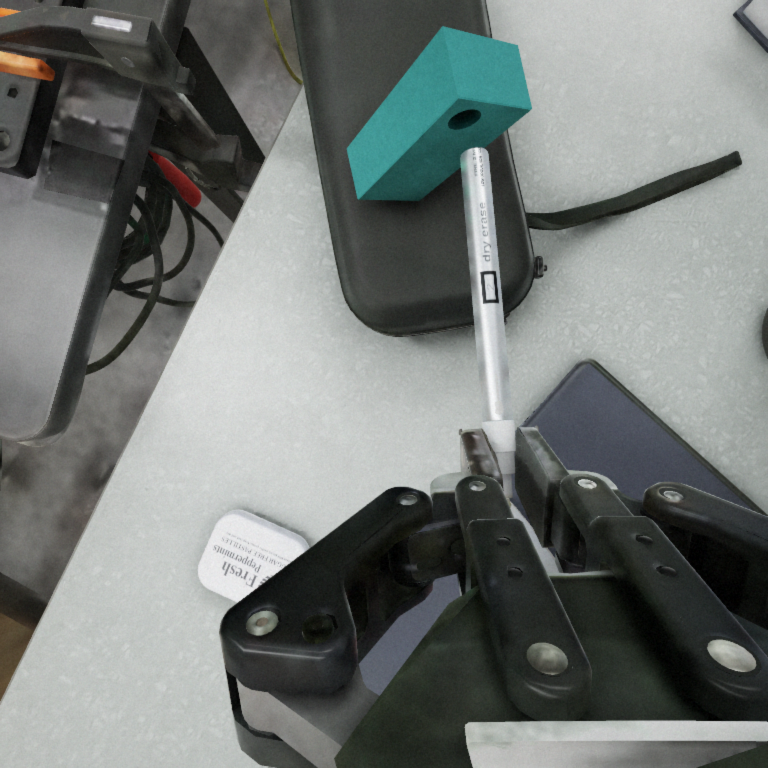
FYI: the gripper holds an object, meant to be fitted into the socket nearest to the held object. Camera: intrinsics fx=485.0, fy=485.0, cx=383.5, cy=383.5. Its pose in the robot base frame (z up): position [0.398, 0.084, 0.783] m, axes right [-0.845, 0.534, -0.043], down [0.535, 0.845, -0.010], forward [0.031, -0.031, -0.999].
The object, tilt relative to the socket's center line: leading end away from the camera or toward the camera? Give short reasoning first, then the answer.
If it were straight, the object would be seen about 67° from end-on
It's seen about 59° from end-on
Its back end leans 67 - 59 = 8° toward the camera, so its leading end points away from the camera
=> Away
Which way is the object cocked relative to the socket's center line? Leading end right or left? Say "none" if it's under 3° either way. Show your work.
Leading end at (474,154)
50 mm back along its center line: (485,285)
If it were straight, that would be at (503,286)
The difference has a component of 16.7 px left
At about 2.86 px/mm, that's 16.7 / 2.86 = 5.8 mm
Its back end leans asin(5.8 / 50) = 7° that way, so its leading end points right
=> Right
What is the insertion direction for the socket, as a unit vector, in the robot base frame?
[-0.34, -0.94, 0.00]
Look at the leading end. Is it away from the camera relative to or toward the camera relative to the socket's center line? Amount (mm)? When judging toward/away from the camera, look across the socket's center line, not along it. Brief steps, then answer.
Leading end at (474,154), socket at (464,119)
Gap along the axis ≈ 12.1 mm
Pushed straight in, it lands at (466,122)
Its miss has a component of 3.6 px away from the camera
Scale that way ≈ 1.34 px/mm
Offset = 3.6 / 1.34 = 2.7 mm
=> 2.7 mm away
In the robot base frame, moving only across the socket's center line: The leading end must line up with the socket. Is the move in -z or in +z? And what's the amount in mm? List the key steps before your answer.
Move right ≈ -0.7 mm, along [-0.91, 0.33, 0.23]
Move away from the camera ≈ -2.7 mm, along [-0.22, 0.08, -0.97]
z: -0.7 × 0.23 + -2.7 × -0.97 = 2.5 mm
=> 2.5 mm +z
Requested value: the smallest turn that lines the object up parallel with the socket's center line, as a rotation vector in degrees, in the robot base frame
[-6, 2, 8]
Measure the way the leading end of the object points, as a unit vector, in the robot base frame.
[-0.47, -0.87, -0.11]
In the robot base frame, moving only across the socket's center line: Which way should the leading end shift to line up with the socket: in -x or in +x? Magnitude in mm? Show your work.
Move right ≈ -0.7 mm, along [-0.91, 0.33, 0.23]
Move away from the camera ≈ -2.7 mm, along [-0.22, 0.08, -0.97]
x: -0.7 × -0.91 + -2.7 × -0.22 = 1.2 mm
=> 1.2 mm +x
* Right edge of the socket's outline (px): (481,113)
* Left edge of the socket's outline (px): (447,125)
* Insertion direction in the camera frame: [-0.21, -0.98, 0.02]
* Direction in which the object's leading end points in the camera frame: [-0.06, -0.99, 0.12]
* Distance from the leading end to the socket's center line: 2.8 mm
